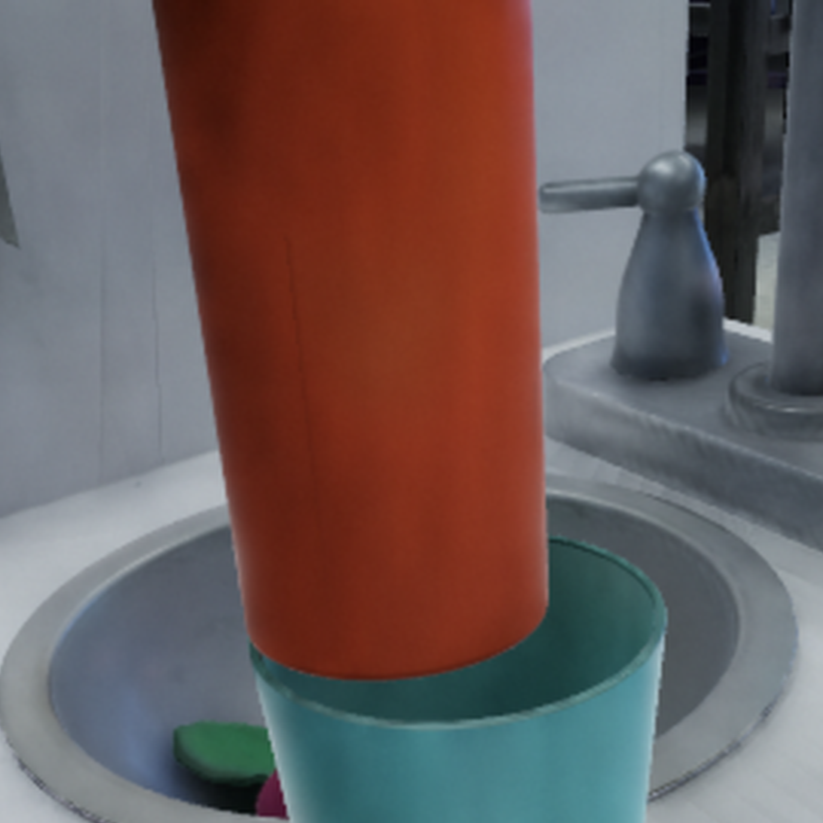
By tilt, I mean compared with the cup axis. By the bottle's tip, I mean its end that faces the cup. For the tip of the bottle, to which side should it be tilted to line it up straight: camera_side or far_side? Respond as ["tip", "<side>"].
["tip", "far_side"]
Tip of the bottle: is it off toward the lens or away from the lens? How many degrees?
Toward the lens, 4°
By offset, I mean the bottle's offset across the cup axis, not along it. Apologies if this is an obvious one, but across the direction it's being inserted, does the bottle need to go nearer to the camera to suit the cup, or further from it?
further
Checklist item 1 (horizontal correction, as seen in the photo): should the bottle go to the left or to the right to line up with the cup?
Right
